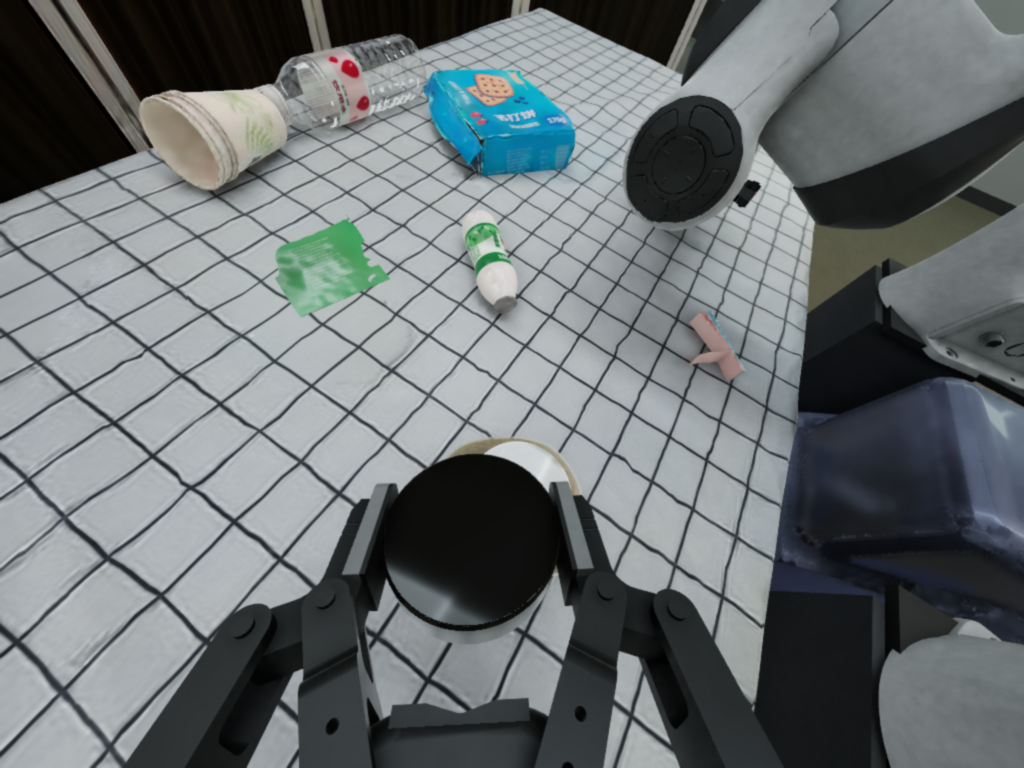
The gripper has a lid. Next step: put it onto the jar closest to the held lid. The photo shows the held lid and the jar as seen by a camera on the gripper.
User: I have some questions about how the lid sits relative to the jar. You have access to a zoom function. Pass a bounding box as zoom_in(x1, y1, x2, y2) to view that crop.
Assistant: zoom_in(290, 338, 720, 768)
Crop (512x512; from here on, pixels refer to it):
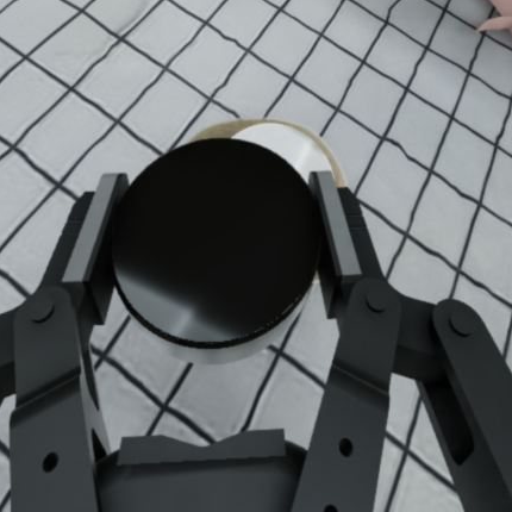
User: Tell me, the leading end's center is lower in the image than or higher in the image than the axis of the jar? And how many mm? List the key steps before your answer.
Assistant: Leading end at [219, 247], jar at [274, 183]
Gap along the axis ≈ 19.7 mm
Pushed straight on, it lands at [214, 251]
Its miss has a component of 68.5 px down in the image
Scale that way ≈ 2.73 px/mm
Offset = 68.5 / 2.73 = 25.1 mm
Answer: 25.1 mm lower
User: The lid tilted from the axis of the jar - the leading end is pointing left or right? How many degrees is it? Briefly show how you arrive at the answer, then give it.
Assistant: Leading end at [219, 247]
10 mm back along its center line: [218, 233]
If it were straight, that would be at [221, 244]
The difference has a component of 3.6 px left
At about 3.22 px/mm, that's 3.6 / 3.22 = 1.1 mm
Its tail end leans asin(1.1 / 10) = 6° that way, so its leading end points right
Answer: 6 degrees right
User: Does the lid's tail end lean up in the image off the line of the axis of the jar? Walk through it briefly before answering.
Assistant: Leading end at [219, 247]
10 mm back along its center line: [218, 233]
If it were straight, that would be at [221, 244]
The difference has a component of 11.5 px up in the image
At about 3.53 px/mm, that's 11.5 / 3.53 = 3.3 mm
Its tail end leans asin(3.3 / 10) = 19° that way, so its leading end points down in the image
Answer: yes
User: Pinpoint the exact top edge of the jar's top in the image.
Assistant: [273, 122]
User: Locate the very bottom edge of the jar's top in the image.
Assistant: [275, 255]
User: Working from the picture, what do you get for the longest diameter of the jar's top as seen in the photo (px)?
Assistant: 133
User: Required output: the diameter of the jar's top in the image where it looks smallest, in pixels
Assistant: 124
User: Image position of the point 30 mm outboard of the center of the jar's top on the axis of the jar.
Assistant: [291, 165]
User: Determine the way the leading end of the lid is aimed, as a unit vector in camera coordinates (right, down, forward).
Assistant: [-0.05, 0.74, 0.67]
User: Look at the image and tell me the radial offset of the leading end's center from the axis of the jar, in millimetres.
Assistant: 33.9
